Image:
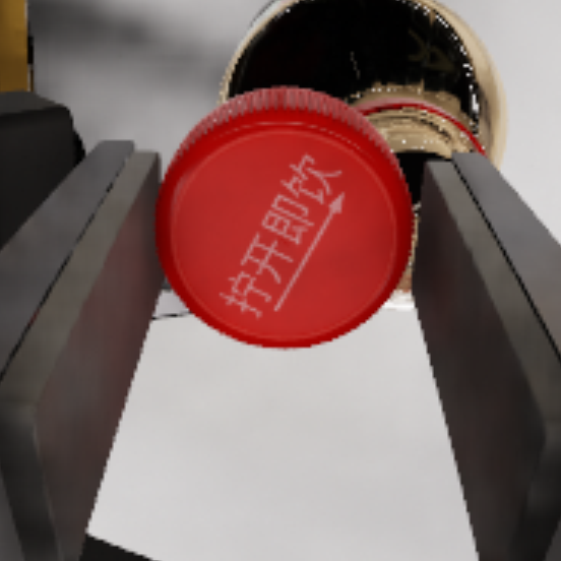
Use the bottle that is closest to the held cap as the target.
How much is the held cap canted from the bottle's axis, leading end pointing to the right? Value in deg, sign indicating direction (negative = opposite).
+1
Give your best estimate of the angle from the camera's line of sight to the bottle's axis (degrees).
23°
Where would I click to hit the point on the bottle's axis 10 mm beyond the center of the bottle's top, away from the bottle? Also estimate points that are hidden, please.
[423, 257]
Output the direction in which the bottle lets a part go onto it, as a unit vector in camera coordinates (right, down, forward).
[0.03, -0.33, 0.94]
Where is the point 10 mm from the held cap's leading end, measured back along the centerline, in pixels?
[284, 232]
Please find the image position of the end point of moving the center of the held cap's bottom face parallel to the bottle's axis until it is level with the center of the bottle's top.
[284, 192]
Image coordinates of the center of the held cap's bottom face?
[284, 203]
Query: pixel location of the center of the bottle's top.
[410, 228]
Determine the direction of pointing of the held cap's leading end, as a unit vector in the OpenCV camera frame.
[0.04, -0.33, 0.94]
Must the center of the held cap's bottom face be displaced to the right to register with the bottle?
Yes
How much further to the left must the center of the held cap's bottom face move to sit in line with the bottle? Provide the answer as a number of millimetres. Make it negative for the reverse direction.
-15
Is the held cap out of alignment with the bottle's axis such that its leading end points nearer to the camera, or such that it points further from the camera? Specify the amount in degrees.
0°
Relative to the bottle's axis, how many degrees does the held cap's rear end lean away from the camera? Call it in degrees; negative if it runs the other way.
0
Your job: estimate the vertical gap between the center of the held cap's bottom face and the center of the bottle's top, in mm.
5 mm
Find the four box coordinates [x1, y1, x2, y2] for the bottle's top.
[318, 139, 499, 311]
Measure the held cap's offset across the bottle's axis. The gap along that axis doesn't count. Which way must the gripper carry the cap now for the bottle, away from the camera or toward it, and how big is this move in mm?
Away from the camera, 10 mm.
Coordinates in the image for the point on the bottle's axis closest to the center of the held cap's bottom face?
[416, 242]
